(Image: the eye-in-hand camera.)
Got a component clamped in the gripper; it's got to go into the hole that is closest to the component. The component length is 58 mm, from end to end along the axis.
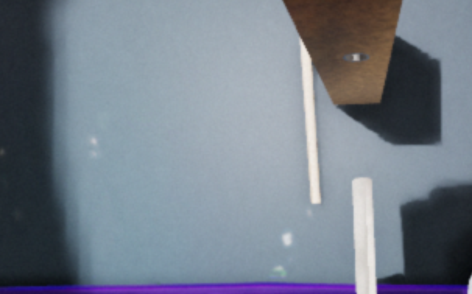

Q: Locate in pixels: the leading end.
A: (362, 179)

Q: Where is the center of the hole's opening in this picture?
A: (356, 57)

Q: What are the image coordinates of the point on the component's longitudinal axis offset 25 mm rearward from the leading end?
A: (365, 277)

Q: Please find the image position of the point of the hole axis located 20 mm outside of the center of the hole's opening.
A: (359, 137)

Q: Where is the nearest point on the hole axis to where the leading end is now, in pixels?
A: (361, 179)

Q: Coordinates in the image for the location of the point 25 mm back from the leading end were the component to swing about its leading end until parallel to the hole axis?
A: (366, 273)

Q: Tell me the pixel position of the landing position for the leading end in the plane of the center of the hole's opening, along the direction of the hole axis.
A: (356, 51)

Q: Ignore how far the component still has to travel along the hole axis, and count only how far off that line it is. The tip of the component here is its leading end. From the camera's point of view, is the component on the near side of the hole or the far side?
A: The near side.

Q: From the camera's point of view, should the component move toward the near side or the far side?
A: Toward the far side.

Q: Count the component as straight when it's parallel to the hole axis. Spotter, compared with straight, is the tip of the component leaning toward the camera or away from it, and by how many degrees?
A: Away from the camera, 13°

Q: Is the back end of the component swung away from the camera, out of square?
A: No
